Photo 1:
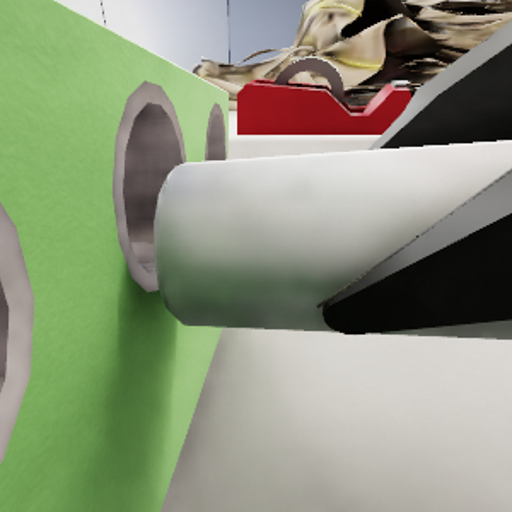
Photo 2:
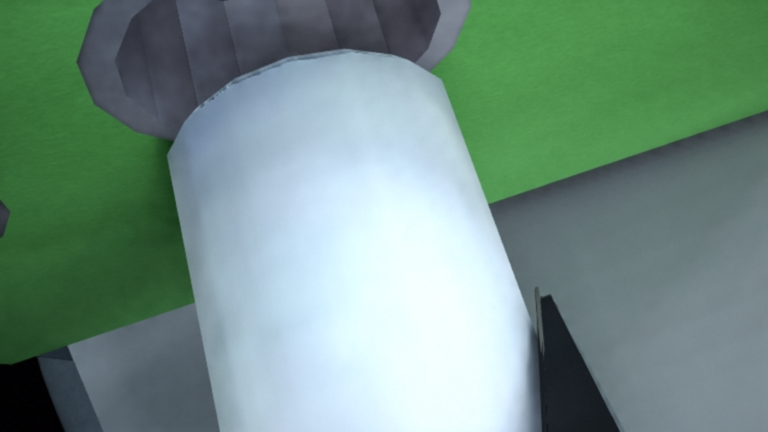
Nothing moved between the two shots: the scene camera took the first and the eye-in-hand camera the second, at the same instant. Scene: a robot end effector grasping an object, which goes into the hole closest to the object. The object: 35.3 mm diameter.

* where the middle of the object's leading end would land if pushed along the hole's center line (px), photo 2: x=301, y=99
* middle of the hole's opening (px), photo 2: x=285, y=54
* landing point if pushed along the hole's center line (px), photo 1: x=161, y=244
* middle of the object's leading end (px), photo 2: x=309, y=128
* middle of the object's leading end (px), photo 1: x=179, y=245
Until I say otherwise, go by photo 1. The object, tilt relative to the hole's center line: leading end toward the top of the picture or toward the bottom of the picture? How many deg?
4° down
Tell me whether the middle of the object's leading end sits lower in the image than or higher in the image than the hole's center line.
lower
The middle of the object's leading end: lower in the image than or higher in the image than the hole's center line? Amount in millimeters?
11 mm lower
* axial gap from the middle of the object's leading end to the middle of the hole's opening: 4 mm
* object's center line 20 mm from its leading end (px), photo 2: x=350, y=273
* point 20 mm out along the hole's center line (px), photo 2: x=328, y=214
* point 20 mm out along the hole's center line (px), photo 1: x=250, y=196
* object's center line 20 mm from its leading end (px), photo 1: x=267, y=244
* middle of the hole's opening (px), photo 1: x=161, y=194
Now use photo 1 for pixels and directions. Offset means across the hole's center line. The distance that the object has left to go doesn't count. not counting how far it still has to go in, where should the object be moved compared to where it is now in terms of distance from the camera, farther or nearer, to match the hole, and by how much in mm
nearer, 1 mm
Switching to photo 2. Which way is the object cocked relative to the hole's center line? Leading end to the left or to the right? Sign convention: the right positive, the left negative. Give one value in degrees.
-1
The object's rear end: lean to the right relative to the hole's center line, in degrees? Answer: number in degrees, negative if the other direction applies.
1
